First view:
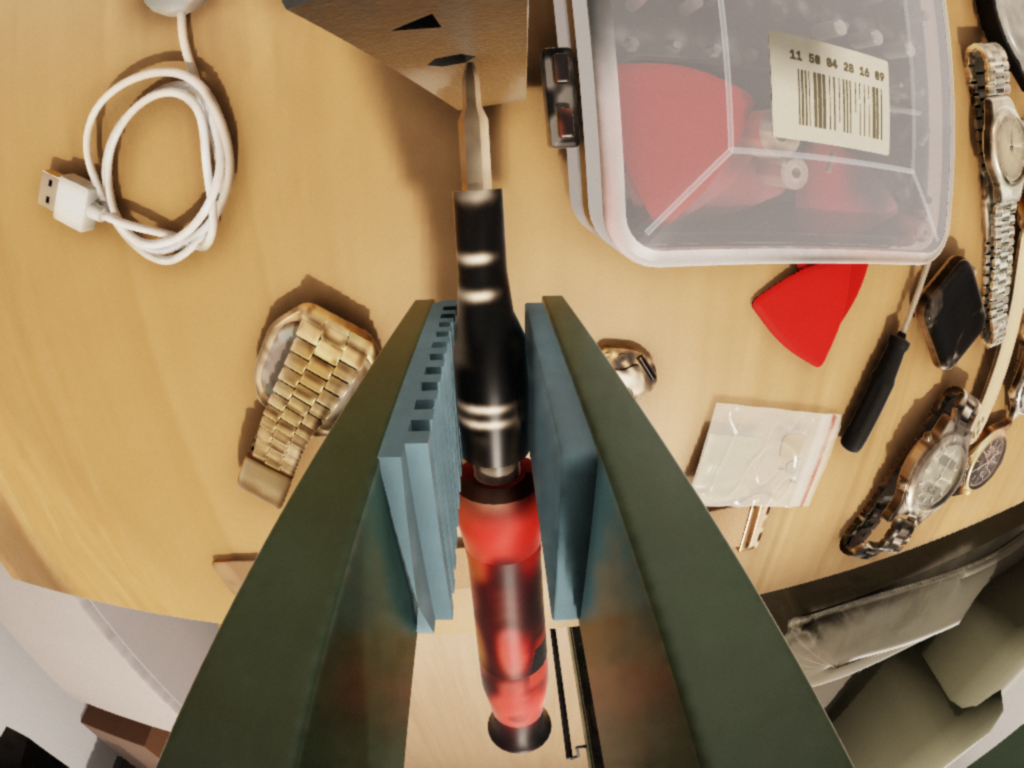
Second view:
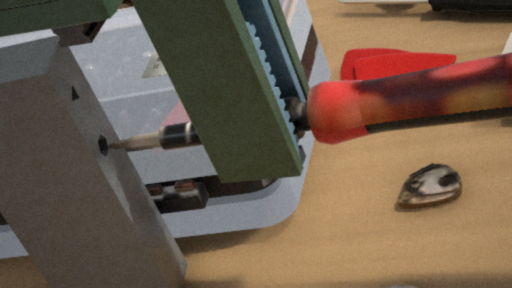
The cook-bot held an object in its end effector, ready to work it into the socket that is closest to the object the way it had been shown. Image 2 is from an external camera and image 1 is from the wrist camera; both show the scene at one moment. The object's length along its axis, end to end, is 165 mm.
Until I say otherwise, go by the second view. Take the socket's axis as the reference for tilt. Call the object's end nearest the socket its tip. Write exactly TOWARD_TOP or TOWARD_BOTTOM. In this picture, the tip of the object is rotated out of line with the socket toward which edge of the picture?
TOWARD_TOP
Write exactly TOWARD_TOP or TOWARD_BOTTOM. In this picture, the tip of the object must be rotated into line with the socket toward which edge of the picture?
TOWARD_BOTTOM
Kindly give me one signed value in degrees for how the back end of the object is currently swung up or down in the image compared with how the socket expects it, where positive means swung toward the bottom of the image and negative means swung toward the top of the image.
+2°
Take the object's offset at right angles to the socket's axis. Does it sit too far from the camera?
Yes.
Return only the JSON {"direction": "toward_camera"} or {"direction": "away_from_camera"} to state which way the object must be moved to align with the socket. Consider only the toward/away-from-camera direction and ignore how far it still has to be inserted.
{"direction": "toward_camera"}
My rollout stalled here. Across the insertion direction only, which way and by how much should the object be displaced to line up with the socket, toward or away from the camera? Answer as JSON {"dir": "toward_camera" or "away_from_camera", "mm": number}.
{"dir": "toward_camera", "mm": 3}
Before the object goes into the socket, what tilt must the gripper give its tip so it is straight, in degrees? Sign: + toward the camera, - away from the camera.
+5°
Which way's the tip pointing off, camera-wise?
Away from the camera.
